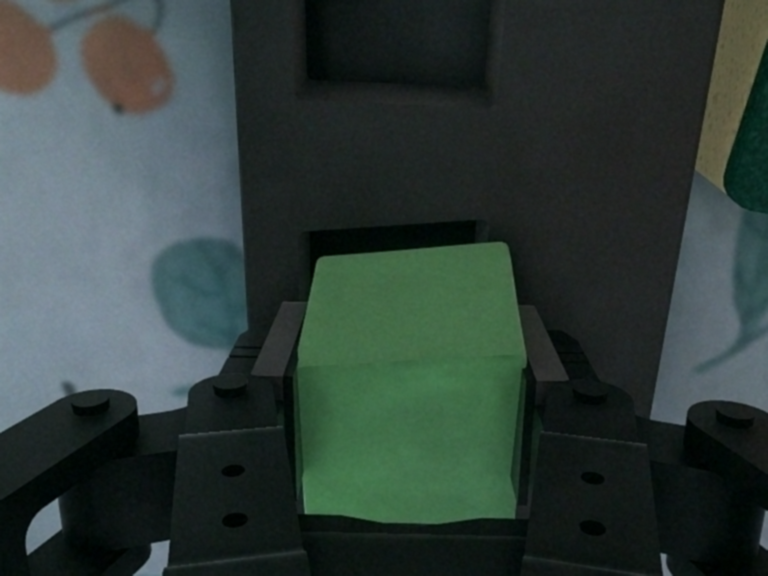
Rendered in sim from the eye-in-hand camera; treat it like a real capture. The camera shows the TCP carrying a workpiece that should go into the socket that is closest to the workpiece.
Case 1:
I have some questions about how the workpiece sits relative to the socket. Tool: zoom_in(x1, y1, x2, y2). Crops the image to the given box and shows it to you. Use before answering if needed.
zoom_in(200, 140, 570, 510)
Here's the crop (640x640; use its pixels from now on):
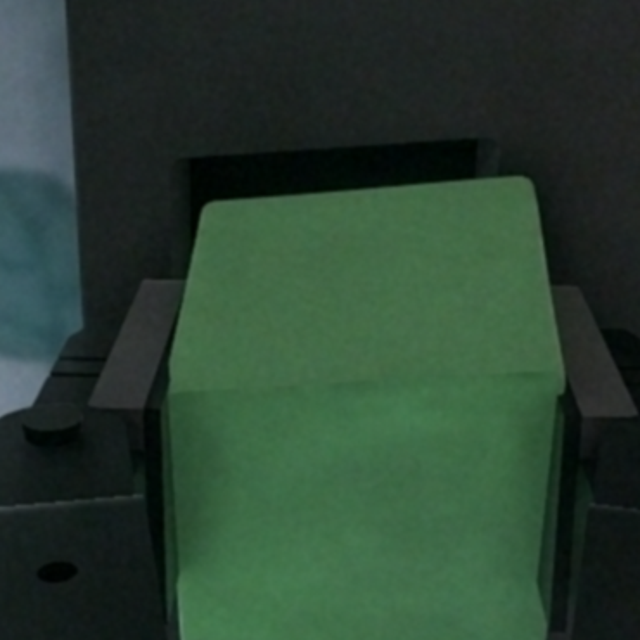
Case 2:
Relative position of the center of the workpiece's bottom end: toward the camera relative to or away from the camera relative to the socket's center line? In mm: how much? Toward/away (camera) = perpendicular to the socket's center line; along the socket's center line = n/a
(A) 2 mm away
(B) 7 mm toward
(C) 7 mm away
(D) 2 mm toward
A
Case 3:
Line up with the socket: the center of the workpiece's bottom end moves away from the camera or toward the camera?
toward
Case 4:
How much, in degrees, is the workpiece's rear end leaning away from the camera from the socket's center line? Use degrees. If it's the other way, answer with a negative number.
6
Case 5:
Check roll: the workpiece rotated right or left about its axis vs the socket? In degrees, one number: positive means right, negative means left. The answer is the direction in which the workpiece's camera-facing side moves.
-1
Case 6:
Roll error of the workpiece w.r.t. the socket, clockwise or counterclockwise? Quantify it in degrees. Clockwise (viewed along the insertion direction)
1° counterclockwise
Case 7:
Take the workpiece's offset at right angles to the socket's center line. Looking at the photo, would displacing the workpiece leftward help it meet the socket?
Yes
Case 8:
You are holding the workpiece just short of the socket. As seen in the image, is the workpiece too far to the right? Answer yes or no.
Yes
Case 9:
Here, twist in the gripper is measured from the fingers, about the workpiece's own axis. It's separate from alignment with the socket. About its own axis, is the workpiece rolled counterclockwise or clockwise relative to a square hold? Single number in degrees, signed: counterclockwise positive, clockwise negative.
1
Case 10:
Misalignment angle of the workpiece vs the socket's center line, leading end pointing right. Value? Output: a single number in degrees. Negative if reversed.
1
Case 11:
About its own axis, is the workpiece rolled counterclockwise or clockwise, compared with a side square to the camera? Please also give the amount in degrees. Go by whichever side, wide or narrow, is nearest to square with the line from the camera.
1° clockwise
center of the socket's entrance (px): (330, 286)
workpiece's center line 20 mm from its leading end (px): (366, 412)
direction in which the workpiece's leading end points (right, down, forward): [0.02, -0.49, 0.87]
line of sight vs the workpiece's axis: 32°
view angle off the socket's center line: 25°
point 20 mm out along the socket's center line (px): (329, 364)
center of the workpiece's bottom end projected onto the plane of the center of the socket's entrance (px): (364, 303)
